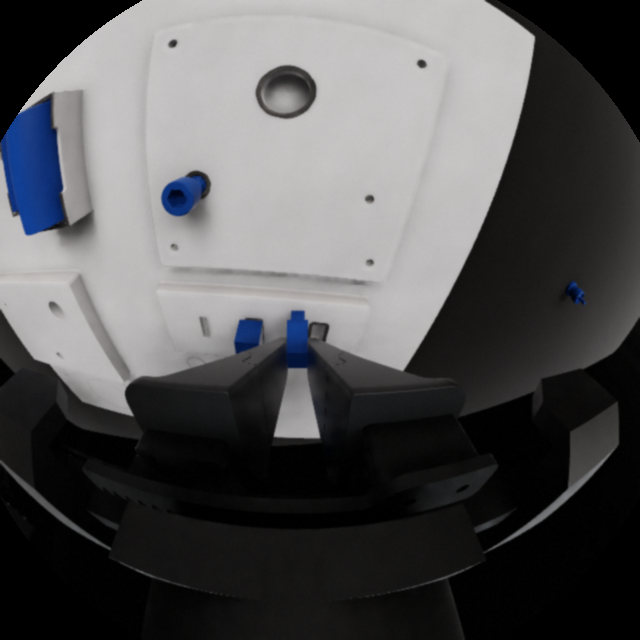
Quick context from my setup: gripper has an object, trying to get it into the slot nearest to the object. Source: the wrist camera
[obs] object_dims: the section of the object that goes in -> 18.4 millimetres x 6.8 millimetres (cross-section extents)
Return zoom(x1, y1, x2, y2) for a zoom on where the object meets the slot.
zoom(240, 250, 370, 380)
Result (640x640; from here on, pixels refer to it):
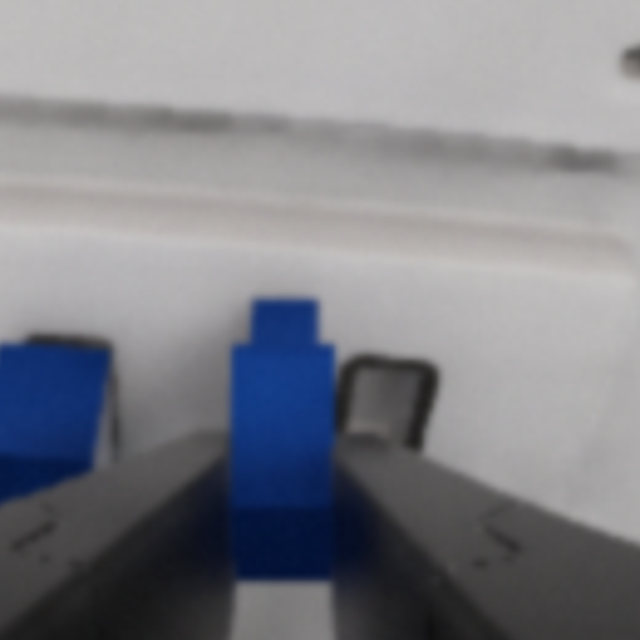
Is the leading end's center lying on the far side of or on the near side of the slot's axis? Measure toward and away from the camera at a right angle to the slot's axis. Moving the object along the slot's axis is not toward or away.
near side
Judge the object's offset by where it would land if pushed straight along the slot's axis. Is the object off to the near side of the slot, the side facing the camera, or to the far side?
near
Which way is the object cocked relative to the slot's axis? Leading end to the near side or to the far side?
far side
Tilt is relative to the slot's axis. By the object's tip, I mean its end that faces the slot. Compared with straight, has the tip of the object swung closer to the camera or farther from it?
farther
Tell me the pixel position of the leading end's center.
[286, 369]
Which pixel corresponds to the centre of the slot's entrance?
[378, 429]
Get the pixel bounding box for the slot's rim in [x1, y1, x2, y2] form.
[336, 367, 424, 485]
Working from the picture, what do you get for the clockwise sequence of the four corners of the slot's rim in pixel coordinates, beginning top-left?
[357, 367], [424, 372], [397, 485], [336, 482]
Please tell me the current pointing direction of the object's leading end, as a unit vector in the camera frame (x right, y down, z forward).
[-0.05, -0.59, 0.81]
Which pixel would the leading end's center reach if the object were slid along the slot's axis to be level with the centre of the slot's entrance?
[286, 352]
